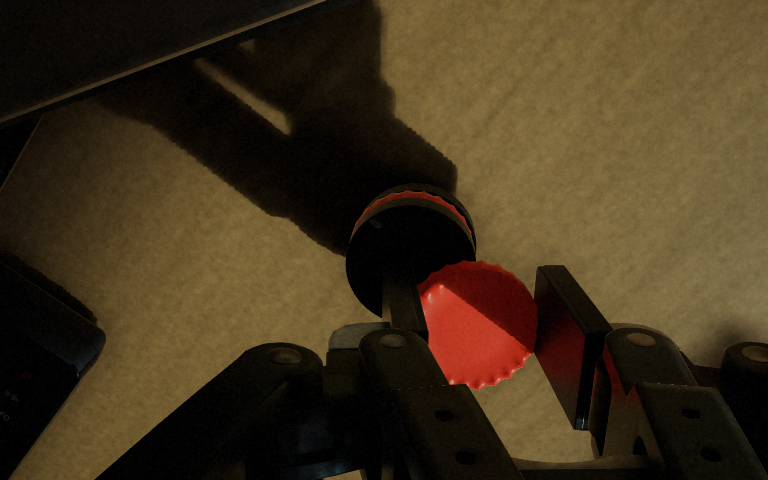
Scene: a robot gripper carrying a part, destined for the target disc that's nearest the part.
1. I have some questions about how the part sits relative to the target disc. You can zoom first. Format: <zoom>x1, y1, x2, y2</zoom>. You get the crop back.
<zoom>310, 120, 670, 480</zoom>
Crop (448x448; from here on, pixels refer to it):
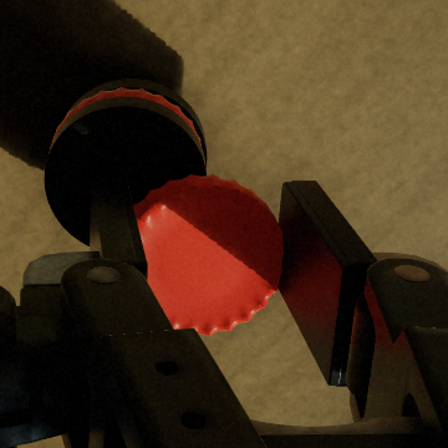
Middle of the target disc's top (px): (124, 183)
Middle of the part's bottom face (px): (197, 249)
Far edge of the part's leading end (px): (195, 320)
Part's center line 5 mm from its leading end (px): (202, 260)
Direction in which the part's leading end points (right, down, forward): [-0.05, -0.34, 0.94]
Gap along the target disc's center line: 4.2 mm
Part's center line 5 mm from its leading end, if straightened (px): (198, 261)
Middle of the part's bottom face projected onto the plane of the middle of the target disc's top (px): (197, 238)
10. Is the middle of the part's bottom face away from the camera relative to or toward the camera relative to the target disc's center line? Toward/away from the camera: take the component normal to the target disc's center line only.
Away
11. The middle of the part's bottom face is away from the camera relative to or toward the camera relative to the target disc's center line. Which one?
Away
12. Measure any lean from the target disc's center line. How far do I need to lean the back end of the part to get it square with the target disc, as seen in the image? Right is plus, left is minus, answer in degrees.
-7.7°
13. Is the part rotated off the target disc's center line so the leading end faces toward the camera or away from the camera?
Away
